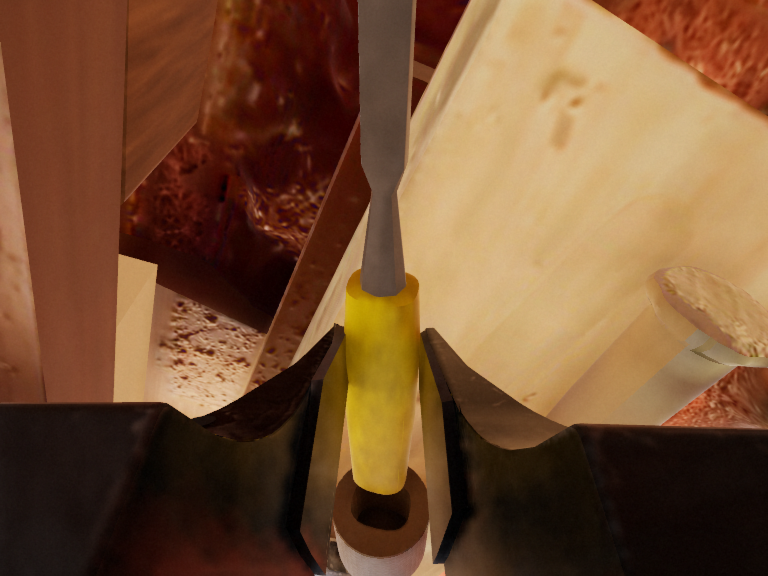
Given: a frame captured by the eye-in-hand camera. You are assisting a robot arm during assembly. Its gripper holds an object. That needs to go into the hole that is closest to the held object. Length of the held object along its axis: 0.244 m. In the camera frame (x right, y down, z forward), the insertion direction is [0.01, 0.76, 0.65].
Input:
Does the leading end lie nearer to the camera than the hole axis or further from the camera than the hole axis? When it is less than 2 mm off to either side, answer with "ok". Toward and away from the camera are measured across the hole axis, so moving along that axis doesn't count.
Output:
Further

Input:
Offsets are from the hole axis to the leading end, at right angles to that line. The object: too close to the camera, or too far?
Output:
Too far

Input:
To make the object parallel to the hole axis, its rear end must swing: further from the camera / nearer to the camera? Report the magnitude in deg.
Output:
0 deg
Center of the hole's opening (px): [380, 503]
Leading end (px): [379, 478]
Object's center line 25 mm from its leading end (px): [380, 448]
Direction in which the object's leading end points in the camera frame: [-0.01, 0.76, 0.65]
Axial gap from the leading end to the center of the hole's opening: 9.9 mm
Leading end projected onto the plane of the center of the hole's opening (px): [380, 489]
